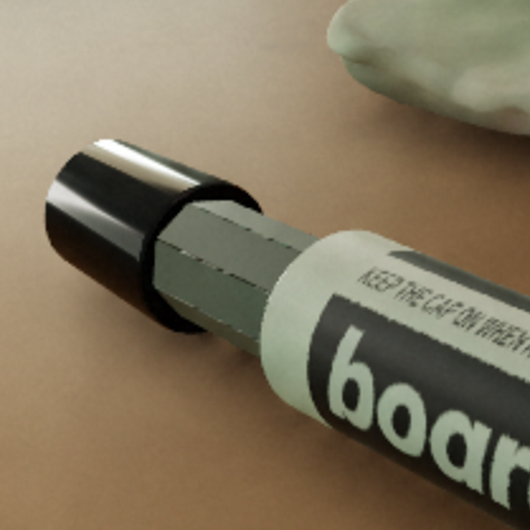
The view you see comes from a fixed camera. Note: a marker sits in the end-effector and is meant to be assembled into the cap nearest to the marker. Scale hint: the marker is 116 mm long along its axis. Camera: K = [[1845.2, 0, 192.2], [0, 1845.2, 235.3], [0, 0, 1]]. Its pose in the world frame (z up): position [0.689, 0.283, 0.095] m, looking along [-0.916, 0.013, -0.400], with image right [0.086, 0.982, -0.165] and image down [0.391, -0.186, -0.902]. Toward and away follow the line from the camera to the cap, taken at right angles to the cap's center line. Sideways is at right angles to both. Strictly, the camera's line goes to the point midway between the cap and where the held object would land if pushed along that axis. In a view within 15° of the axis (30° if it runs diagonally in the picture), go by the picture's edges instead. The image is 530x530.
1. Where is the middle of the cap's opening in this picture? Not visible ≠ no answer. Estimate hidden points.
(206, 259)
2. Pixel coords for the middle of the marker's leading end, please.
(204, 258)
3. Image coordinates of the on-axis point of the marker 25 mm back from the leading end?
(337, 320)
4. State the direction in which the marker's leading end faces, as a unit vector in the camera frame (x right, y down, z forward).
[-0.51, -0.23, 0.83]
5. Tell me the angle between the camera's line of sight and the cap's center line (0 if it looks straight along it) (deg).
36
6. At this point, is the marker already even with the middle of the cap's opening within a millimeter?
No
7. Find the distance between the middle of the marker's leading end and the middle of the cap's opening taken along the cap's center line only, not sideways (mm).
3.3
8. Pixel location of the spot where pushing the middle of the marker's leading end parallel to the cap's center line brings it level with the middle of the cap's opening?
(189, 249)
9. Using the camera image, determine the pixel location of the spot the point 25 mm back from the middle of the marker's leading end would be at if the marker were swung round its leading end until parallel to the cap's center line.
(338, 327)
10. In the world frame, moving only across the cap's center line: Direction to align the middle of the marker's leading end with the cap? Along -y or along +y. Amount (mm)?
1.7 mm +y
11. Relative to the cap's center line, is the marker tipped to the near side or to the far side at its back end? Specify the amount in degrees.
1° to the near side
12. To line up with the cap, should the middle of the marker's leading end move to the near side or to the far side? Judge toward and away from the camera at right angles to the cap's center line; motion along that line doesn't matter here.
Far side
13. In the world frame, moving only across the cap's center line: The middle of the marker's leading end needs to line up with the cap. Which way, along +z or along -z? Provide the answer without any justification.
-z
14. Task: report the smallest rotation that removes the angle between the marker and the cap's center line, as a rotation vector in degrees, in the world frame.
[-1, 2, 0]
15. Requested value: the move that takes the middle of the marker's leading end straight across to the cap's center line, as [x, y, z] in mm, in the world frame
[-0.9, 1.7, -1.9]
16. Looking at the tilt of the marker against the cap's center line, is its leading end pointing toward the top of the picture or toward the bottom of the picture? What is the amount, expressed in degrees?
1° down
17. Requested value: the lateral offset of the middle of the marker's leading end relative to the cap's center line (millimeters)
2.7
